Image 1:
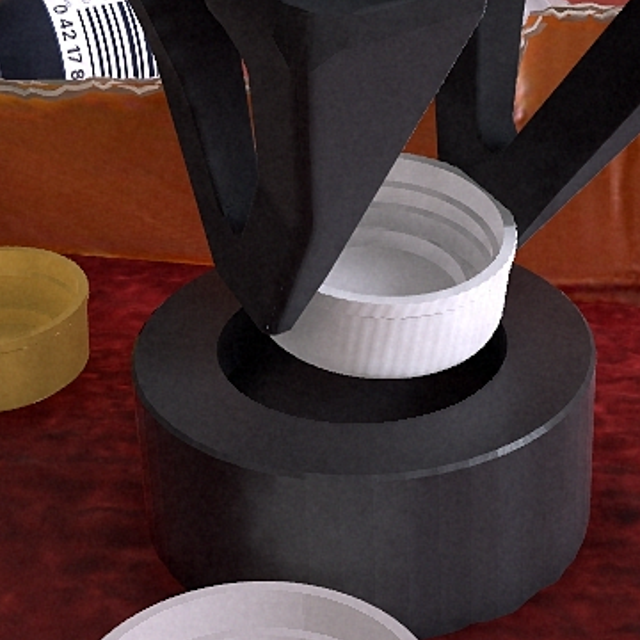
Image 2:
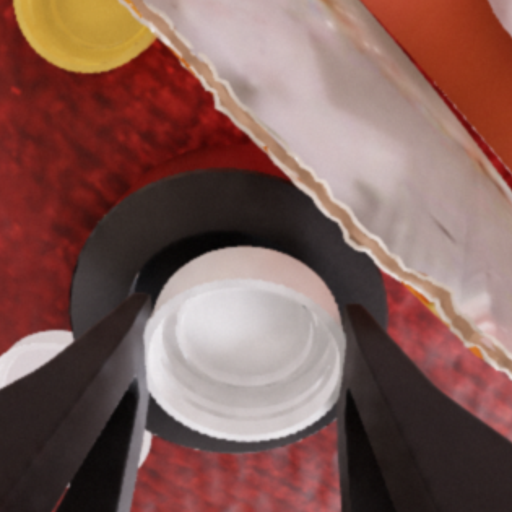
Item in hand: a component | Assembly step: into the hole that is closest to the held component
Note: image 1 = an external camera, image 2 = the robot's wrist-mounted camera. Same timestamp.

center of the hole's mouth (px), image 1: (361, 342)
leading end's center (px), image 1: (375, 305)
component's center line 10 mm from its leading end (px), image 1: (380, 245)
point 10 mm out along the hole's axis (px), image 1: (359, 276)
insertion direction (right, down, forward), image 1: [0.05, 0.88, 0.47]
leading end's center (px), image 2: (247, 322)
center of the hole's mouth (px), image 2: (225, 326)
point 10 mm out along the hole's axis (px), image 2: (221, 351)
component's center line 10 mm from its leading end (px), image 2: (244, 354)
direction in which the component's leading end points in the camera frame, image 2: [0.02, -0.24, 0.97]
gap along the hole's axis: 3.0 mm
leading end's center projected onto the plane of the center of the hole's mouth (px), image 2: (247, 315)
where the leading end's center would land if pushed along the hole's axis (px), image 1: (376, 325)

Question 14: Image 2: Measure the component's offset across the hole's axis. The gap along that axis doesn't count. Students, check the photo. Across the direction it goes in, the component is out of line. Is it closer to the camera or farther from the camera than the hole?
Closer

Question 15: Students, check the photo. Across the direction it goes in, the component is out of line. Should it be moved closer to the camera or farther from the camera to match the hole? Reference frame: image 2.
Farther

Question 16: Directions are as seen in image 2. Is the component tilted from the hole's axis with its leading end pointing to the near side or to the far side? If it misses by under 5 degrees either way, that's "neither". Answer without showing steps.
near side

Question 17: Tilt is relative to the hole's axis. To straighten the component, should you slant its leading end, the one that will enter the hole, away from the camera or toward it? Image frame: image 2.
away

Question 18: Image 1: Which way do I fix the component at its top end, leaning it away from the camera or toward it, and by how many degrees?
Away from the camera, 7.4°

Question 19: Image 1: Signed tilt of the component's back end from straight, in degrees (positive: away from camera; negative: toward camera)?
-7.4°

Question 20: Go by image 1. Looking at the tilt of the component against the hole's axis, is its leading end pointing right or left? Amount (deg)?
4.7 degrees left

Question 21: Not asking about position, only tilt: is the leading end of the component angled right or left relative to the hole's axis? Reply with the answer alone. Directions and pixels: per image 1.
left
